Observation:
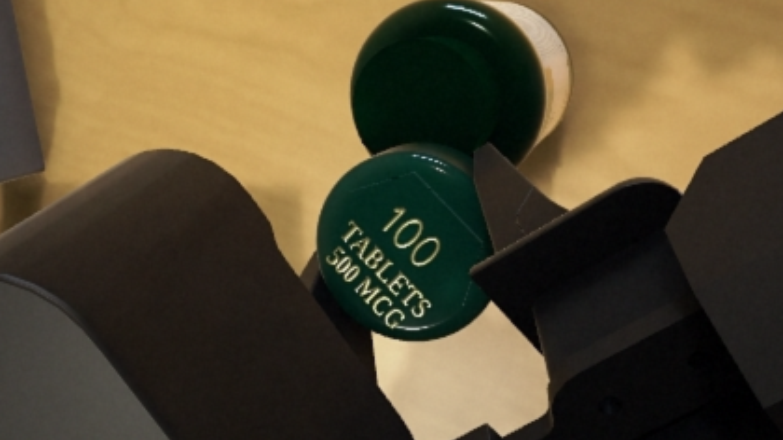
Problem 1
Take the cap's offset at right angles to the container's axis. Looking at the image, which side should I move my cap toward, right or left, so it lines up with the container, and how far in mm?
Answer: Left, 3.1 mm
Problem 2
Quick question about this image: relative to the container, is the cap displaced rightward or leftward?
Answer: It's displaced rightward.
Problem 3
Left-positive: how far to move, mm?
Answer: 3.1 mm
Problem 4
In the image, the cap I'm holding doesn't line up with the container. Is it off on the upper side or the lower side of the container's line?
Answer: lower
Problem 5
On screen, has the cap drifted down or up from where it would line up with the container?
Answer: Down
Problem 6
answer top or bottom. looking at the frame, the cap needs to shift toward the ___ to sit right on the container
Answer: top
